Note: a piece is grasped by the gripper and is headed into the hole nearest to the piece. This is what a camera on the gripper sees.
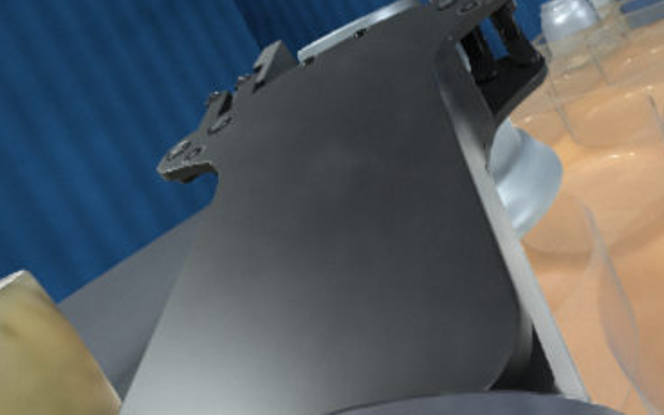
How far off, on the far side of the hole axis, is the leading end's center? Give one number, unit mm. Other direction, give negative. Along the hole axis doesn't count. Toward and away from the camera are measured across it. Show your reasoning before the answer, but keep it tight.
Leading end at [453, 211], hole at [465, 263]
Gap along the axis ≈ 16.7 mm
Pushed straight in, it lands at [472, 248]
Its miss has a component of 9.4 px further from the camera
Scale that way ≈ 1.28 px/mm
Offset = 9.4 / 1.28 = 7.3 mm
Answer: 7.3
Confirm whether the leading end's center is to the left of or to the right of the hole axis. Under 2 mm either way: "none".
right
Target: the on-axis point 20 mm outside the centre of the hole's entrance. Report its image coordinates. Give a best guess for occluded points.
[442, 217]
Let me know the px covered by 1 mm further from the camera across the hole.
1.3
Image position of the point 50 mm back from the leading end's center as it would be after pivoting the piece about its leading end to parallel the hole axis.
[395, 99]
